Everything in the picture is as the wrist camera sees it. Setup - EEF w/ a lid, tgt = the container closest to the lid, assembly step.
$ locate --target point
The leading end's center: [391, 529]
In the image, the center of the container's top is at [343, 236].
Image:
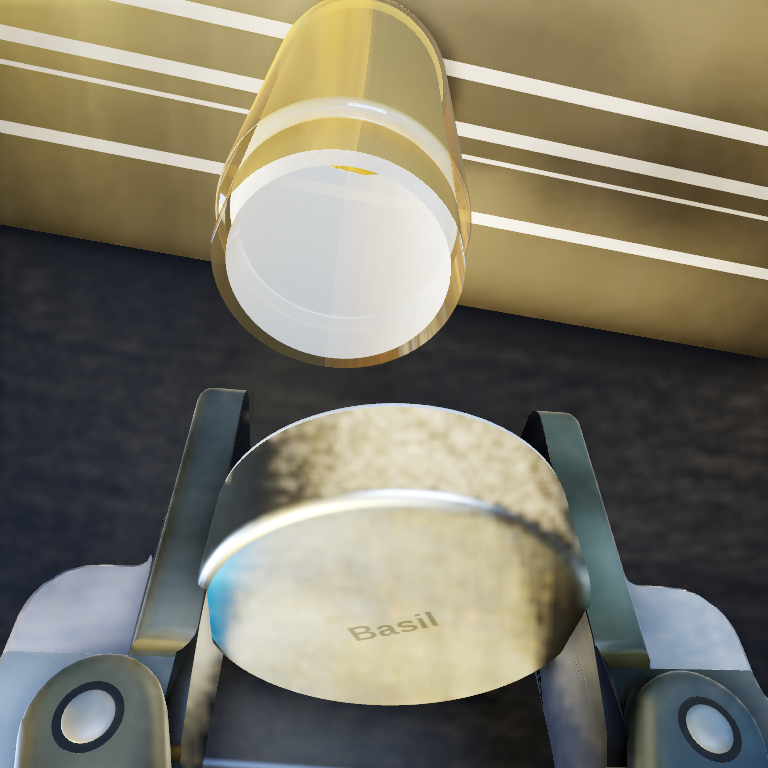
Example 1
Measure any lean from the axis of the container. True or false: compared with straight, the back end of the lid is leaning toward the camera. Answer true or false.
true
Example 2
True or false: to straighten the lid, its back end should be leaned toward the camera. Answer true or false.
false
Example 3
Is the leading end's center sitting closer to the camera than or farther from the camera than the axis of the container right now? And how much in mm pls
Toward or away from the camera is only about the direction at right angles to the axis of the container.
Farther, 15 mm
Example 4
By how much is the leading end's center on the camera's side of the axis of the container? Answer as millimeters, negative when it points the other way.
-15
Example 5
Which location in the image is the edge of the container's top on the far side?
[341, 334]
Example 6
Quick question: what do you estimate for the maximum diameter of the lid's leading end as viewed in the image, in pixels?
349 px
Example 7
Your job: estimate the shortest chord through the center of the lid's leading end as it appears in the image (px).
217 px
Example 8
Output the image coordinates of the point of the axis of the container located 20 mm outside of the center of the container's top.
[335, 306]
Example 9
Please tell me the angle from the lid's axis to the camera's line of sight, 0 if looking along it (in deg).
53°
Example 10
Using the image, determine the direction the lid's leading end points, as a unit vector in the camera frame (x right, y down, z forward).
[0.00, -0.64, 0.76]
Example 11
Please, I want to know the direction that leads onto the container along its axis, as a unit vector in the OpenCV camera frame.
[0.01, -0.68, 0.73]
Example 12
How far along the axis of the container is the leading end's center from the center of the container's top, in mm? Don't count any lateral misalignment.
47 mm
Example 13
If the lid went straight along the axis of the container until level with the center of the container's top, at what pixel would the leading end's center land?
[392, 309]
